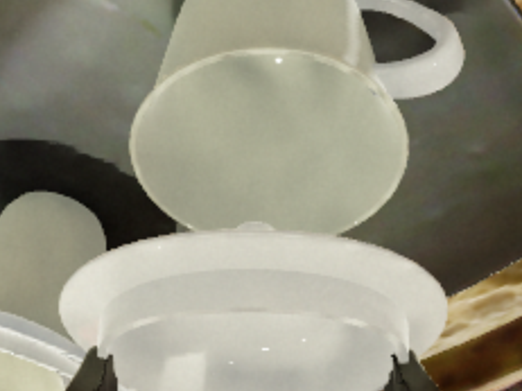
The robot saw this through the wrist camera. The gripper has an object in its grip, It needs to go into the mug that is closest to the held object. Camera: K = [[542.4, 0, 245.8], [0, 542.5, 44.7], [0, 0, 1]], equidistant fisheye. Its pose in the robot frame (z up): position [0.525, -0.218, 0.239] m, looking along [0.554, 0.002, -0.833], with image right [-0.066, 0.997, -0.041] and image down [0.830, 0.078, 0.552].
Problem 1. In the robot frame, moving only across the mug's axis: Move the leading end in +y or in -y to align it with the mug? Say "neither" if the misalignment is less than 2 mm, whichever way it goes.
+y
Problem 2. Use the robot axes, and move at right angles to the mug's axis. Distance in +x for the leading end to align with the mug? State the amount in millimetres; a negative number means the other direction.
-6.5
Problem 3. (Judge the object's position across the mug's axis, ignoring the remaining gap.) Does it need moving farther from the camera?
No.
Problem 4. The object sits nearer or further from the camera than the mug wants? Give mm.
Further, 6.3 mm.
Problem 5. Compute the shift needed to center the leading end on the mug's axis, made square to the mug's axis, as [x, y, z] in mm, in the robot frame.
[-6.5, 3.2, 0.0]
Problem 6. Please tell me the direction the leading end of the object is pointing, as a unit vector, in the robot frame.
[-0.01, -0.02, -1.00]
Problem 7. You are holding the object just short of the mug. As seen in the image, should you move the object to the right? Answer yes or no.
Yes
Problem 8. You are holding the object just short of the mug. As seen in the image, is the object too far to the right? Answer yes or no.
No
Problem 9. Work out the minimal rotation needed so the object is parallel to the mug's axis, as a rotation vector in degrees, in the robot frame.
[1, 0, 0]
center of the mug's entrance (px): (268, 166)
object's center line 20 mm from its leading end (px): (254, 286)
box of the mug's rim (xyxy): [136, 55, 402, 243]
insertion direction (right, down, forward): [0.04, -0.55, 0.83]
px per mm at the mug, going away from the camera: 2.2
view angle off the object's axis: 53°
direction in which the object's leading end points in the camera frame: [0.02, -0.56, 0.83]
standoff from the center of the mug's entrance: 19.8 mm
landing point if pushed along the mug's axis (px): (256, 179)
